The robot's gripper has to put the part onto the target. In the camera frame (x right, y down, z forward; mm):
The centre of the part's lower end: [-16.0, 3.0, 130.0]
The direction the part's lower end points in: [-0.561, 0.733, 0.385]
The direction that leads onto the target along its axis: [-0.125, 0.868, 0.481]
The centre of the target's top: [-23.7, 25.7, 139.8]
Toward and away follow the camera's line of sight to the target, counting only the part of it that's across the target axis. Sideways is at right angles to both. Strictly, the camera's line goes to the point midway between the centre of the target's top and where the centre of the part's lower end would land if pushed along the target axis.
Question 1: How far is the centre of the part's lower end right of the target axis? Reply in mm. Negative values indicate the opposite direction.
4.8
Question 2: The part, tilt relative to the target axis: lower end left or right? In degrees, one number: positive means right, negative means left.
-26.9
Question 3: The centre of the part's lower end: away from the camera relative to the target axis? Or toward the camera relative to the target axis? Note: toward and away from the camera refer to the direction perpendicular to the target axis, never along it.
away
